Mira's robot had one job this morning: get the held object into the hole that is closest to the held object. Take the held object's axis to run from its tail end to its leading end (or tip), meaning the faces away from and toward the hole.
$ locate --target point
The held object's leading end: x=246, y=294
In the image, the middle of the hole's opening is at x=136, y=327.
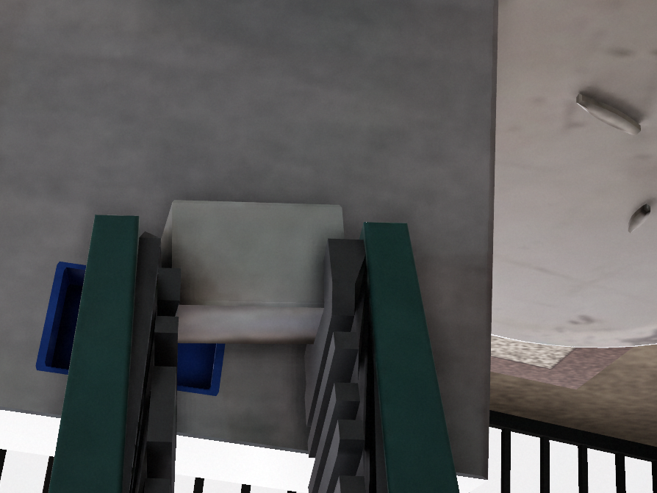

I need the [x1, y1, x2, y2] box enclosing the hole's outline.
[44, 267, 224, 390]

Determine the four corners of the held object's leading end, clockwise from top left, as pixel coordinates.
x=158, y=244, x=330, y=247, x=337, y=345, x=157, y=343

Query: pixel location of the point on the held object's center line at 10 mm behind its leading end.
x=255, y=252

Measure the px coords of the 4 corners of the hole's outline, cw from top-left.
x=64, y=267, x=224, y=289, x=210, y=390, x=44, y=366

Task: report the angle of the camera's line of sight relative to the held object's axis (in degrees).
24°

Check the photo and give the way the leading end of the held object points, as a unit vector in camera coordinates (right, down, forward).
[-0.07, 0.50, 0.86]

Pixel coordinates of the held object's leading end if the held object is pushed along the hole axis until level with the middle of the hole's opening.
x=232, y=351

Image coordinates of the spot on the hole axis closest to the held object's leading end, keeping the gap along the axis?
x=133, y=265

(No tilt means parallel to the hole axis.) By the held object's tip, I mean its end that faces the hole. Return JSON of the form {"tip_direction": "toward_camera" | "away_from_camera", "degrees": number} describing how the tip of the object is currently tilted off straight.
{"tip_direction": "toward_camera", "degrees": 4}

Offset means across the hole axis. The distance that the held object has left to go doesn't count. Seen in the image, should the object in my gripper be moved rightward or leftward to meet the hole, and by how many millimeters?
Leftward, 11.8 mm

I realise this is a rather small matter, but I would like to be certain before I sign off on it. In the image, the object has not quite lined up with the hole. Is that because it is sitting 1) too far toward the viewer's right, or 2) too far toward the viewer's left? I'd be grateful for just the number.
1

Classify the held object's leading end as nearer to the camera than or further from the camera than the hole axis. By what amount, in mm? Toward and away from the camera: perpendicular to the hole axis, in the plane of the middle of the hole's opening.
nearer, 2.0 mm

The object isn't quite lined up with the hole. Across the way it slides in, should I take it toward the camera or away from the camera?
away

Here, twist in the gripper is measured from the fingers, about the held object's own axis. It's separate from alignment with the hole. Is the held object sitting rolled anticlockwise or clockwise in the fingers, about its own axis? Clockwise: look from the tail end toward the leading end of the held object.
anticlockwise

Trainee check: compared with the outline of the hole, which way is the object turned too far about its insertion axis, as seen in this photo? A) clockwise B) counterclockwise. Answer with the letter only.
B

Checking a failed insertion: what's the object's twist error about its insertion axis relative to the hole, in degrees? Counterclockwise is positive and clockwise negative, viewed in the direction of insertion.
8°
